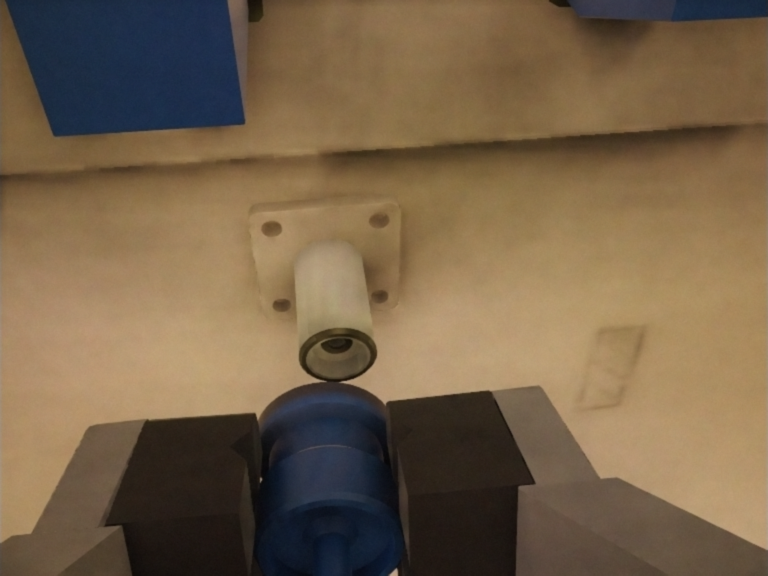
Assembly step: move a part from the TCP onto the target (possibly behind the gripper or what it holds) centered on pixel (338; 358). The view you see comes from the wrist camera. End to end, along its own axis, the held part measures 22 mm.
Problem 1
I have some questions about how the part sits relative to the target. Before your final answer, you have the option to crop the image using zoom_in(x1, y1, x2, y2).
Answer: zoom_in(90, 196, 470, 576)
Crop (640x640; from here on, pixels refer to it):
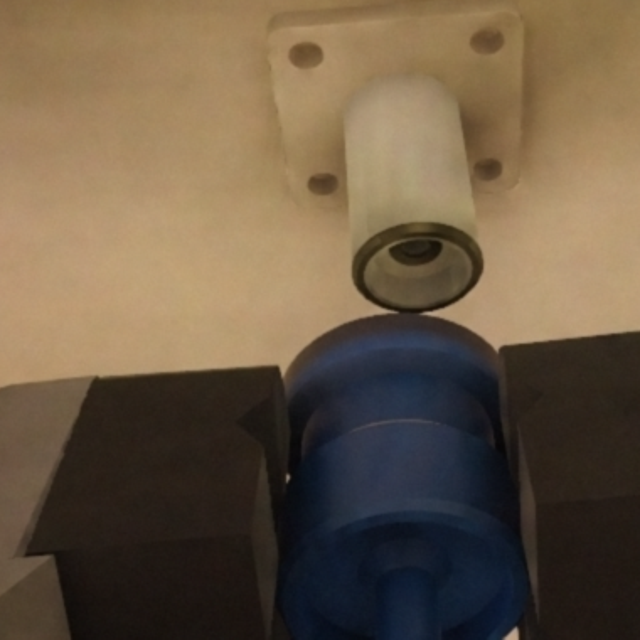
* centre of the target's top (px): [418, 274]
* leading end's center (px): [396, 400]
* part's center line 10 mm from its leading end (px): [402, 525]
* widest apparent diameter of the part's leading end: 237 px
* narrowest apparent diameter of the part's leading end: 177 px
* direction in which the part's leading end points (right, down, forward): [-0.10, -0.51, 0.85]
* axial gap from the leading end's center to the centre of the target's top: 6.7 mm
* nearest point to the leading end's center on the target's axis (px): [427, 359]
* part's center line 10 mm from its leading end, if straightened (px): [408, 549]
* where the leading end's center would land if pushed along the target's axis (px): [389, 315]
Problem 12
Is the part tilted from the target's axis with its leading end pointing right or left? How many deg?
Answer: 1° right
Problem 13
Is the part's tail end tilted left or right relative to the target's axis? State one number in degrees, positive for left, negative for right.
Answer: 1
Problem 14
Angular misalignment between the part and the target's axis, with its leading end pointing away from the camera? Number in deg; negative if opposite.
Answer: 13
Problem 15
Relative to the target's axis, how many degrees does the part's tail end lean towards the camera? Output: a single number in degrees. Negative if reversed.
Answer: 13
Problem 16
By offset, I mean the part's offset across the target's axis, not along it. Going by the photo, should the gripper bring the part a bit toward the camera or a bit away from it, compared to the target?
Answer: A bit toward the camera, 3.8 mm.
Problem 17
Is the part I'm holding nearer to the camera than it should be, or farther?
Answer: It's farther than it should be.
